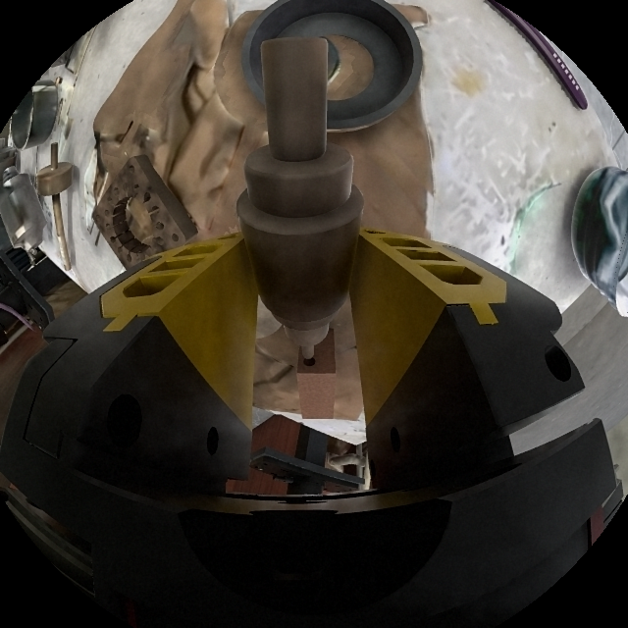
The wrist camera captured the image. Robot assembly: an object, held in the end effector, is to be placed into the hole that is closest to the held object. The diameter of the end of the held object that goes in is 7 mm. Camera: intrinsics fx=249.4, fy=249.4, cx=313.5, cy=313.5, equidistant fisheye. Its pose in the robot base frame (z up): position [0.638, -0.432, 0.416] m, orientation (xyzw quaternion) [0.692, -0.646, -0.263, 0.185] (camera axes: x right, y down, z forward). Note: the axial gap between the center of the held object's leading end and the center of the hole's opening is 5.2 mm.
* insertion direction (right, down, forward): [0.02, 0.80, 0.60]
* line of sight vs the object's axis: 24°

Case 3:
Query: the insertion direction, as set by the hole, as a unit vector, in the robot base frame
[-1.00, -0.05, 0.00]
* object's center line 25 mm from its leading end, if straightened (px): [306, 321]
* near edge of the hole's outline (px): [309, 366]

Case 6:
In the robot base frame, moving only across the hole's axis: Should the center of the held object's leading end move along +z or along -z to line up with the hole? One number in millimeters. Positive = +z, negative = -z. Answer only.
+1

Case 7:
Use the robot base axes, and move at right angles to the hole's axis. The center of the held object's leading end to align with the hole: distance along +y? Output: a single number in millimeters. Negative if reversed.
-1
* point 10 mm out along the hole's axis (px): [308, 350]
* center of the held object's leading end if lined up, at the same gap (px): [309, 355]
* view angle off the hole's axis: 42°

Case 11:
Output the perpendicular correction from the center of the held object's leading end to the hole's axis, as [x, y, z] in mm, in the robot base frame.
[0.0, -0.7, 1.4]
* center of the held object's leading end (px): [308, 353]

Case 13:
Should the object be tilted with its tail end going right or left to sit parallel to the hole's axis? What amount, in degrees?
0°
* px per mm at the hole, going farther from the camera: 1.2

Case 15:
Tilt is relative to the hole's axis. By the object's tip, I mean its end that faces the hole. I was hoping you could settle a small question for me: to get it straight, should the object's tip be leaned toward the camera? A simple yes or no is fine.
Yes

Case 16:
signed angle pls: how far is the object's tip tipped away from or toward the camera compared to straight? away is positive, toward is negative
+20°
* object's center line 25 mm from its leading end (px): [307, 334]
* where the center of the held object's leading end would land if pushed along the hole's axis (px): [308, 359]

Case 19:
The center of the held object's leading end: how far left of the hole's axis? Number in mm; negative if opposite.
0

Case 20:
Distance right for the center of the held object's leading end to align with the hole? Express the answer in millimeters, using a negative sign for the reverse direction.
0
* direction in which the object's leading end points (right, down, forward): [0.00, 0.55, 0.84]
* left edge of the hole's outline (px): [303, 361]
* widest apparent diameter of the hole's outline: 12 px
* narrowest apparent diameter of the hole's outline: 9 px
